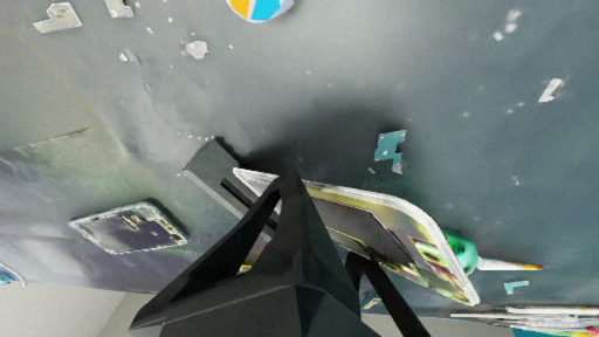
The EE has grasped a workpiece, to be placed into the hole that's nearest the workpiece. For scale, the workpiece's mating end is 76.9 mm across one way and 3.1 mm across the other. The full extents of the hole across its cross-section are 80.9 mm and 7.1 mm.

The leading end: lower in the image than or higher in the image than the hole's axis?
higher
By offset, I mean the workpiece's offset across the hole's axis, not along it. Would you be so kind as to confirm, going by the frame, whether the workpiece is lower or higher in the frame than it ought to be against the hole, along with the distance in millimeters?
Higher, 12.5 mm
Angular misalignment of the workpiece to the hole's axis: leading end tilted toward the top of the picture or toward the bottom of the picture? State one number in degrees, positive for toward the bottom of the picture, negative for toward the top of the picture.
-10
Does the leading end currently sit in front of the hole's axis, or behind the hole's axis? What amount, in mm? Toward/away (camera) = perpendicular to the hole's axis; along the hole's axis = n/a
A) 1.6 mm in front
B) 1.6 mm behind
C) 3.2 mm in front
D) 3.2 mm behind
D
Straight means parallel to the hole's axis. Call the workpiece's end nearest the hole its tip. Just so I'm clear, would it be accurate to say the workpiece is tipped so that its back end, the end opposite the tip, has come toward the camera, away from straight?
Yes
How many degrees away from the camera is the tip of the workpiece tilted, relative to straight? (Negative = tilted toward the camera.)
7°
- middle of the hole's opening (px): x=254, y=208
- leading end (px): x=259, y=194
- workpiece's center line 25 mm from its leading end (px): x=272, y=199
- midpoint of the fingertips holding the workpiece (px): x=325, y=218
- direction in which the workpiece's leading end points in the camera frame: [-0.56, -0.07, 0.82]
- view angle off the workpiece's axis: 27°
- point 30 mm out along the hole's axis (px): x=273, y=209
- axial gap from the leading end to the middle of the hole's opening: 2.7 mm
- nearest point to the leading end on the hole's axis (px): x=255, y=208
